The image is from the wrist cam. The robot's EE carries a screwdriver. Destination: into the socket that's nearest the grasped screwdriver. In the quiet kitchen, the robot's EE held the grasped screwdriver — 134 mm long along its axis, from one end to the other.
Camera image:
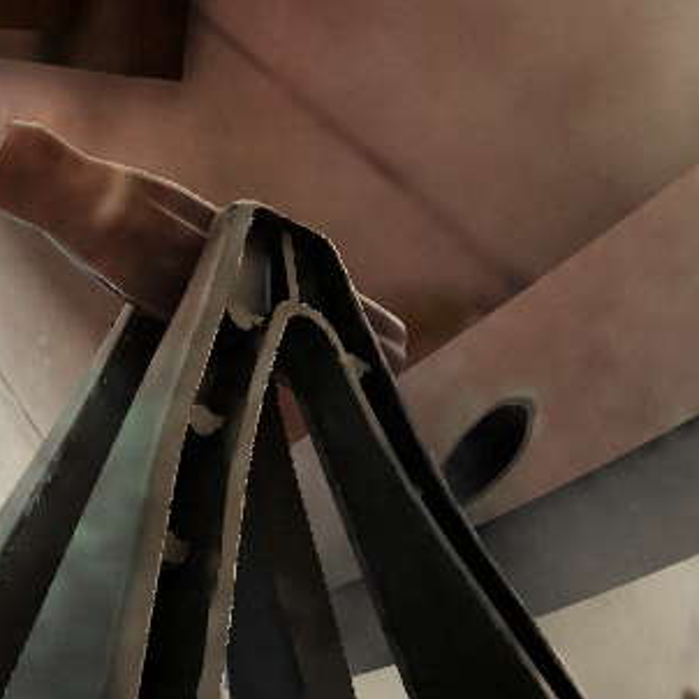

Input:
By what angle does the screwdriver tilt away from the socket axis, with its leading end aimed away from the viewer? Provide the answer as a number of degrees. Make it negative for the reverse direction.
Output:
18.7

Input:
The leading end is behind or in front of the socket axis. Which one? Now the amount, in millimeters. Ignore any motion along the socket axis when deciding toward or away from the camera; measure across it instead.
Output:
6 mm behind

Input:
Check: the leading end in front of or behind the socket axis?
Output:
behind

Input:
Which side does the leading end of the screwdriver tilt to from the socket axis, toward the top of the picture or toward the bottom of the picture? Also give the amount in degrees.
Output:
8.7° up
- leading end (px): [378, 371]
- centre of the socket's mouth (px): [483, 451]
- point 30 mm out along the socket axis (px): [306, 300]
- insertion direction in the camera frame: [0.76, 0.64, 0.11]
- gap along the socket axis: 16 mm
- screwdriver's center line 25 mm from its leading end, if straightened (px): [228, 244]
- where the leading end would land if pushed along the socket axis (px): [463, 443]
